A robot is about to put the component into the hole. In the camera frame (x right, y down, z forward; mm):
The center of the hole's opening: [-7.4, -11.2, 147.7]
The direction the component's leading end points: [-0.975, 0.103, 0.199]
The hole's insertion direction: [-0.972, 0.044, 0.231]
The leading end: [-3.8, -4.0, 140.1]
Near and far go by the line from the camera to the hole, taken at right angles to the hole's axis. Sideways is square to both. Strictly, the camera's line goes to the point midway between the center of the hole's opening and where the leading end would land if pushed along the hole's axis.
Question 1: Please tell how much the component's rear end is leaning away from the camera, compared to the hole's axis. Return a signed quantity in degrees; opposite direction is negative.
2
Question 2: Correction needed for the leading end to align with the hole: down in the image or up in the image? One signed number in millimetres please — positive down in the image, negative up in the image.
-6.9
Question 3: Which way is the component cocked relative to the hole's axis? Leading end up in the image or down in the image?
down
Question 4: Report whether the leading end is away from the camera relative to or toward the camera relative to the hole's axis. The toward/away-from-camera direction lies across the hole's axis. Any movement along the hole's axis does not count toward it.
toward
